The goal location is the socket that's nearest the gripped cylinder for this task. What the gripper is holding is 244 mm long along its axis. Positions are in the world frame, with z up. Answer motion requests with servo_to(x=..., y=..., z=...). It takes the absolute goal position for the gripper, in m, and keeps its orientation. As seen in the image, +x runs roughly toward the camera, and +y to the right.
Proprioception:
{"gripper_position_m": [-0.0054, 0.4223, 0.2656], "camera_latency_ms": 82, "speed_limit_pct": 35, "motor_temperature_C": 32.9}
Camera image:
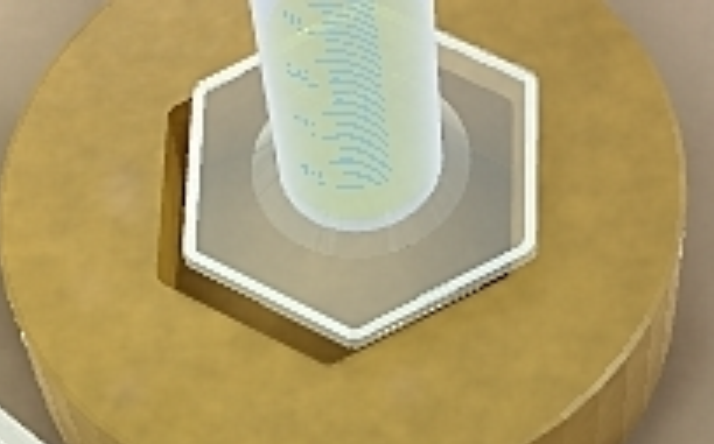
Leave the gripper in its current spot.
servo_to(x=-0.0054, y=0.4223, z=0.2656)
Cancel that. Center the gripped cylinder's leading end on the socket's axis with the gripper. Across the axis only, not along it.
servo_to(x=-0.0052, y=0.4169, z=0.2656)
